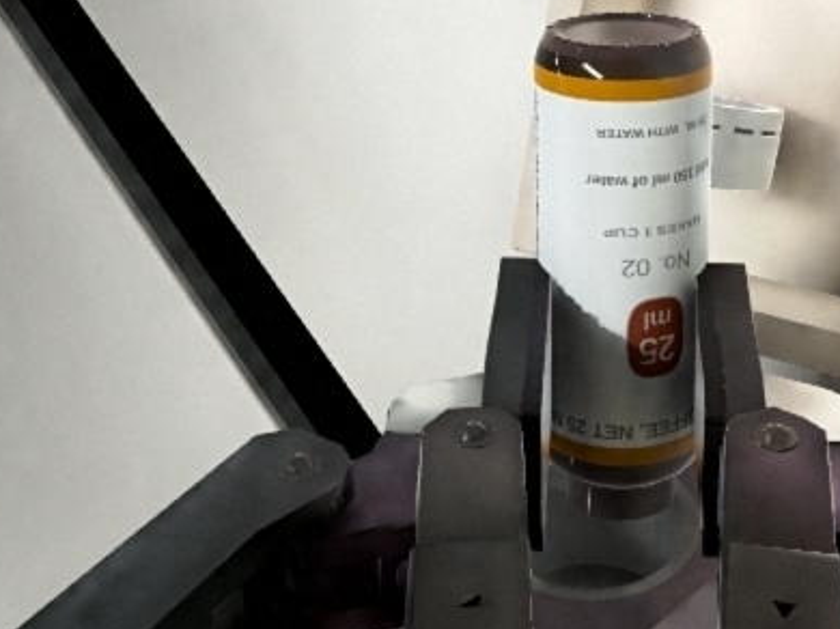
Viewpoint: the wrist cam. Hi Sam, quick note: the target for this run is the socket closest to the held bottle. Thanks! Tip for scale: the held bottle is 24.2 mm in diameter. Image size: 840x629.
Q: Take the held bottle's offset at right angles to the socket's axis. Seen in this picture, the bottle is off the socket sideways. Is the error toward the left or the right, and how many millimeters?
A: Toward the right, 4.4 mm
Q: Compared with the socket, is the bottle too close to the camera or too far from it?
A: Too far
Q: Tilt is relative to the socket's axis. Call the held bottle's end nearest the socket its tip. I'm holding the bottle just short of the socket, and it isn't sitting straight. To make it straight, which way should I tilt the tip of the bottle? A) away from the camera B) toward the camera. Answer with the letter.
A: A
